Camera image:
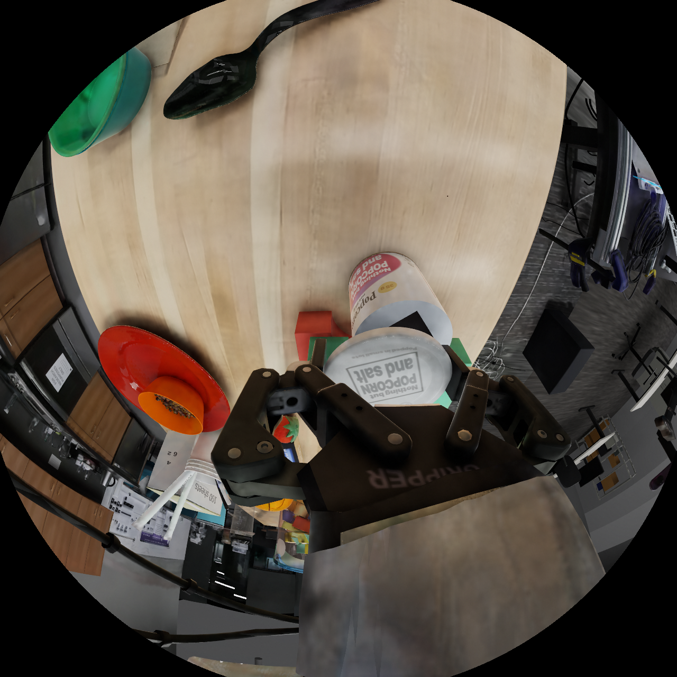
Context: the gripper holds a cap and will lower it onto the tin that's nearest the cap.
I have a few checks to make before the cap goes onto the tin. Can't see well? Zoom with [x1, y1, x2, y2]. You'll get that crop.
[200, 210, 500, 510]
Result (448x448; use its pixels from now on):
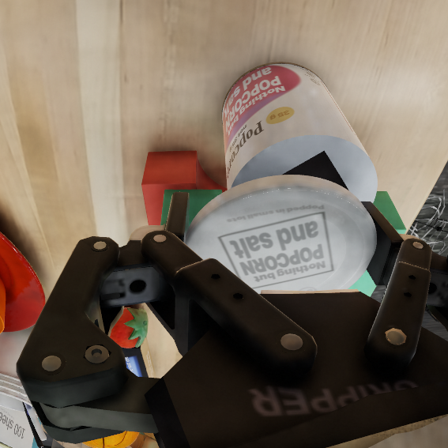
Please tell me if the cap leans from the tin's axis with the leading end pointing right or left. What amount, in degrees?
Right, 1 degree
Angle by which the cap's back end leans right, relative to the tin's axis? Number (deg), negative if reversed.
-1
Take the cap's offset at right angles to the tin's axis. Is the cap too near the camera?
Yes
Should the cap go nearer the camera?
No
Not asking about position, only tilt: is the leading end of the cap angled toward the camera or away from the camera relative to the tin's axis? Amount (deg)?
Away, 1 degree
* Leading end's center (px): (279, 250)
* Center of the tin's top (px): (305, 200)
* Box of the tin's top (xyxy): [228, 134, 377, 251]
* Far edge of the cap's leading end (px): (293, 299)
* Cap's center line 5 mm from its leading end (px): (280, 259)
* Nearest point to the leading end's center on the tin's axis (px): (319, 249)
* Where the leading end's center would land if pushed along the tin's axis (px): (269, 199)
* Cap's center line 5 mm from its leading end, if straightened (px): (281, 259)
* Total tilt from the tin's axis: 2 degrees
